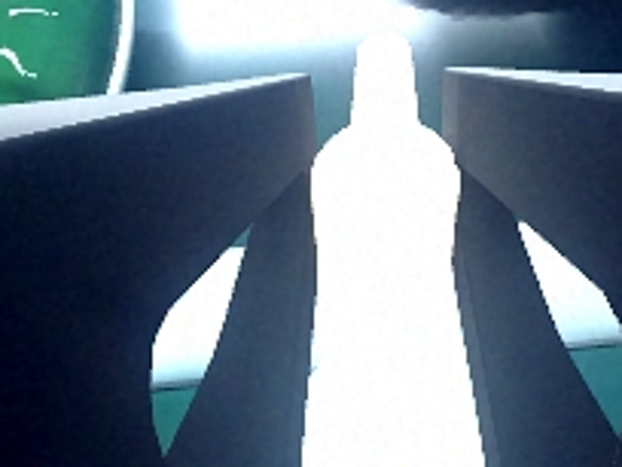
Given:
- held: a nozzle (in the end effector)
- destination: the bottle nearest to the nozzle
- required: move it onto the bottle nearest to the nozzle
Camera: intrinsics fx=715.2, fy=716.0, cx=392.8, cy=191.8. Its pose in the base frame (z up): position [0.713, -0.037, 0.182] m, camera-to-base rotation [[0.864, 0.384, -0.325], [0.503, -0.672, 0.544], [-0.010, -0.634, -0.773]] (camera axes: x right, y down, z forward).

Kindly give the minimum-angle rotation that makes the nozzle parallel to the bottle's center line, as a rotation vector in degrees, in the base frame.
[0, 1, 0]

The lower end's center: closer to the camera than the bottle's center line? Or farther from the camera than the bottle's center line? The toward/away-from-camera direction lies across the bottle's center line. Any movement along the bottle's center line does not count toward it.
farther

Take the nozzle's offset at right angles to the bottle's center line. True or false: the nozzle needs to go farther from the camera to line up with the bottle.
False

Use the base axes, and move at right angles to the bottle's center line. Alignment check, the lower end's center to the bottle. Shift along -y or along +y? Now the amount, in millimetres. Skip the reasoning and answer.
-y, 1.5 mm

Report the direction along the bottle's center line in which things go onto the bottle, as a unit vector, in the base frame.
[0.00, 0.00, -1.00]

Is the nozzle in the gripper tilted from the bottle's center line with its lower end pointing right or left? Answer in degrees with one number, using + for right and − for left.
1

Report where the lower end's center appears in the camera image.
(385, 266)

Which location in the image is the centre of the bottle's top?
(410, 379)

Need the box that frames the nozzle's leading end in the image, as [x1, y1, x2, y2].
[319, 214, 452, 325]

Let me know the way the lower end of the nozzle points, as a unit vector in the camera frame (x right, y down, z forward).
[0.02, 0.64, 0.76]

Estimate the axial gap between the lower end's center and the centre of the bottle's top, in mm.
25.5 mm

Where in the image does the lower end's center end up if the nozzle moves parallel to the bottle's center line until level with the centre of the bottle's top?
(388, 357)
